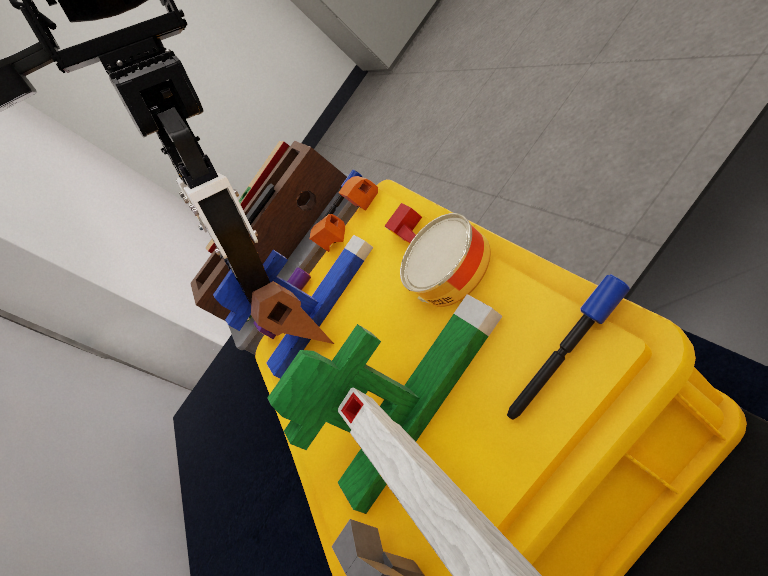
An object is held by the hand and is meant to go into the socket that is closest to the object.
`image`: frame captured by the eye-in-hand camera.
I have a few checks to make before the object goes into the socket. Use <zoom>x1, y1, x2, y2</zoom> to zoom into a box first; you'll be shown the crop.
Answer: <zoom>220, 290, 440, 510</zoom>
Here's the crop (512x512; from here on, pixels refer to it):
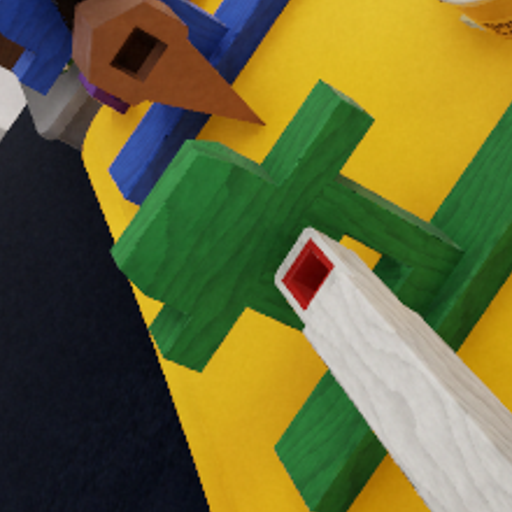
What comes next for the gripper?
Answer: Swing the object's rear end 4° to the right and 7° toward the bottom of the picture, pivoting on its leading end. Move the object 0.5 mm to the left. Then guide it straight in.
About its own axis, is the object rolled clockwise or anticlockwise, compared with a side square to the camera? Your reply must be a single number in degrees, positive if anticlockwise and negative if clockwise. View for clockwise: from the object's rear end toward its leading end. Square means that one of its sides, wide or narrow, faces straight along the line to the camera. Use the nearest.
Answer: 18
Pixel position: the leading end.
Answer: (308, 260)
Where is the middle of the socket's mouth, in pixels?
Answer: (139, 54)
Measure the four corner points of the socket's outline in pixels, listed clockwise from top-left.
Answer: (135, 25), (168, 45), (143, 83), (109, 64)
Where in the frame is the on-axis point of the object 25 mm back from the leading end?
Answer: (339, 297)
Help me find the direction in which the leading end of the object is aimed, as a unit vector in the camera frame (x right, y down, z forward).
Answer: [-0.37, -0.19, 0.91]
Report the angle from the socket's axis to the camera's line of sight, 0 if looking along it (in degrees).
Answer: 25
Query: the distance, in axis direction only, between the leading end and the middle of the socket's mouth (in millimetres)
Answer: 174.4
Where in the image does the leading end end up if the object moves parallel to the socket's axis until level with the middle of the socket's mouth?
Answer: (140, 54)
